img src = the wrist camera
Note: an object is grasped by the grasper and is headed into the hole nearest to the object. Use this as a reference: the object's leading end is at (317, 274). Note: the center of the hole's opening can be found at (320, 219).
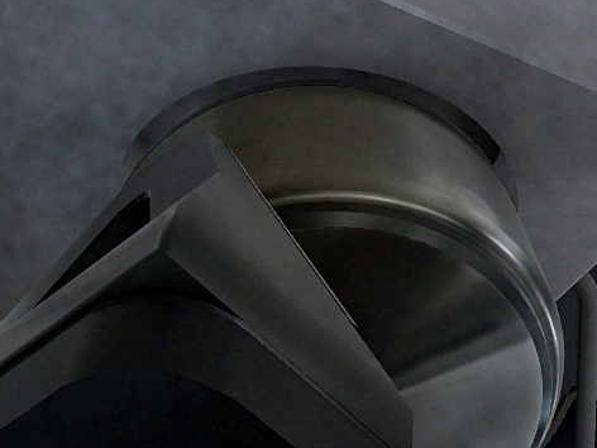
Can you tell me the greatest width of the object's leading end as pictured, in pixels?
417 px
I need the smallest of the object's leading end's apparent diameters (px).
353 px
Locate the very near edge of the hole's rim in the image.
(325, 66)
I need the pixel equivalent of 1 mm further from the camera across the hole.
3.6
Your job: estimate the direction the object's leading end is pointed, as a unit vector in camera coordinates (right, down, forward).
[-0.12, -0.51, 0.85]
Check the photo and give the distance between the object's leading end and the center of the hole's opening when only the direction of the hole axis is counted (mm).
13 mm
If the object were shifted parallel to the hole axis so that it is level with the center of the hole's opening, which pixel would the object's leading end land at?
(319, 215)
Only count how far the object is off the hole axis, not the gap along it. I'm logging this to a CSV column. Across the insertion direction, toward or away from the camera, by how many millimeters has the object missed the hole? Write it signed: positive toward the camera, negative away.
1
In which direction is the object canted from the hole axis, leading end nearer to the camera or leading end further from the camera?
Further
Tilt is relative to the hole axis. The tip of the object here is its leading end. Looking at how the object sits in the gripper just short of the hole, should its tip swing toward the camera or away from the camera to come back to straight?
Its tip should swing 21° toward the camera.
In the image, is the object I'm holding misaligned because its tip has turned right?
No
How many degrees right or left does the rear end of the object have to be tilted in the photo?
3° left.
